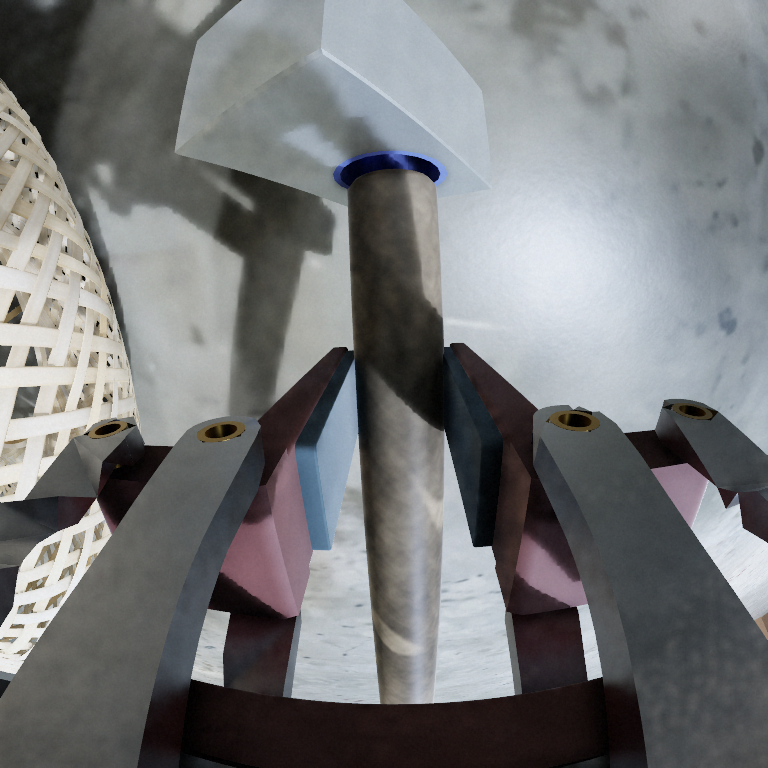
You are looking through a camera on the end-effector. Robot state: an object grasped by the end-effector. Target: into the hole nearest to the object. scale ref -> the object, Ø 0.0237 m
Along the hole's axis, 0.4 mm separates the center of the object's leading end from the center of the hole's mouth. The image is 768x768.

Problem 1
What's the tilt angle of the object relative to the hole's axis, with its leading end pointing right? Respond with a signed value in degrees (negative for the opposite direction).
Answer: -1
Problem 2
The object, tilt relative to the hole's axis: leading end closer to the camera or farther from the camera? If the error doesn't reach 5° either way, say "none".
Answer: none
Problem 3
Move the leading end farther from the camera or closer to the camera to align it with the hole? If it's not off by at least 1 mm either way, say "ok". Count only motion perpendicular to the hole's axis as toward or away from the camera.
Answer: Closer
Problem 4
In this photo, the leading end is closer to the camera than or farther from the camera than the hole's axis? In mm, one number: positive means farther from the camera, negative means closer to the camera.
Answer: 5
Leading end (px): (391, 183)
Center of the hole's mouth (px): (390, 175)
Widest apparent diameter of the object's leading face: 86 px
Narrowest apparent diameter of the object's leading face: 31 px
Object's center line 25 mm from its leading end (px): (395, 272)
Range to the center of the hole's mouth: 10.6 cm
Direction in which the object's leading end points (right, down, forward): [-0.04, -0.99, -0.13]
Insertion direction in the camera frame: [-0.02, -0.99, -0.11]
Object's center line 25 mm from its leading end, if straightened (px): (393, 272)
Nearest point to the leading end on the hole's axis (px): (390, 177)
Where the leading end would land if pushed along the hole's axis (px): (391, 182)
